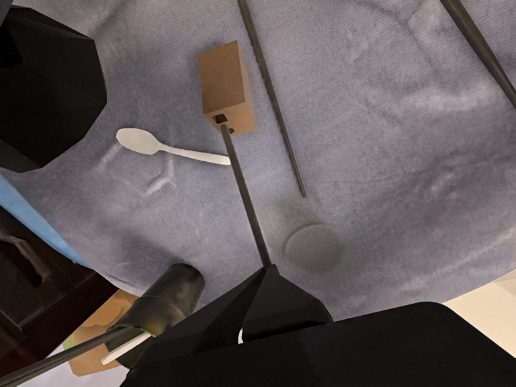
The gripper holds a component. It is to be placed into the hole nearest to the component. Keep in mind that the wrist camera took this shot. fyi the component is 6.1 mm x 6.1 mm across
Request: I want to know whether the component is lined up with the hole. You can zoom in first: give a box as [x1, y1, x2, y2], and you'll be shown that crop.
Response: [170, 90, 270, 190]
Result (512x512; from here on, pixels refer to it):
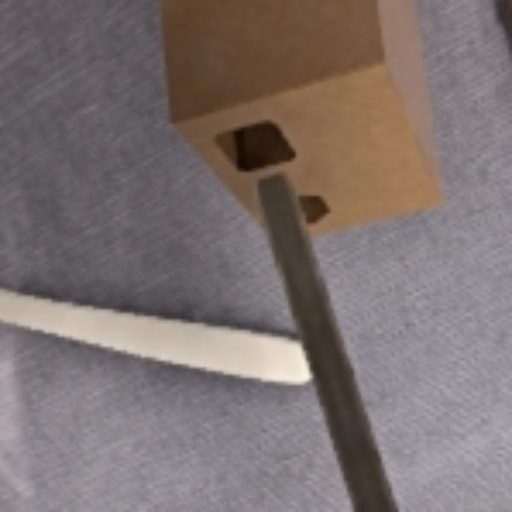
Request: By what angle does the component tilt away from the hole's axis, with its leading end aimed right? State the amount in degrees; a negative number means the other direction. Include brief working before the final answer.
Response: Leading end at [271, 181]
50 mm back along its center line: [365, 475]
If it were straight, that would be at [304, 489]
The difference has a component of 61.4 px right
At about 6.87 px/mm, that's 61.4 / 6.87 = 8.9 mm
Its back end leans asin(8.9 / 50) = 10° that way, so its leading end points left
Answer: -10
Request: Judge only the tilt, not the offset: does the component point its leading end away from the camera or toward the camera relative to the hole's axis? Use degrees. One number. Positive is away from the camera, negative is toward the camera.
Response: 2
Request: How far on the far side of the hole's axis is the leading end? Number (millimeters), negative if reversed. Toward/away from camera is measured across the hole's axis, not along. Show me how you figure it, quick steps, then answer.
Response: Leading end at [271, 181], hole at [256, 147]
Gap along the axis ≈ 9.0 mm
Pushed straight in, it lands at [266, 130]
Its miss has a component of 16.7 px toward the camera
Scale that way ≈ 4.06 px/mm
Offset = 16.7 / 4.06 = 4.1 mm
Answer: -4.1
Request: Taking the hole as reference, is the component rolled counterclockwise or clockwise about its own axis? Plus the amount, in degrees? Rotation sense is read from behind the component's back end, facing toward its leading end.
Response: Can't tell exactly from this view: probably between 14° clockwise and 20° counterclockwise. A closer look or another angle would help.
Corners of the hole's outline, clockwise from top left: [209, 136], [272, 118], [299, 158], [240, 174]
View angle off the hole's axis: 54°
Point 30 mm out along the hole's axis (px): [273, 318]
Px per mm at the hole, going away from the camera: 3.9
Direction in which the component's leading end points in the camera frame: [-0.31, -0.93, 0.17]
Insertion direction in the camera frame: [-0.13, -0.98, 0.17]
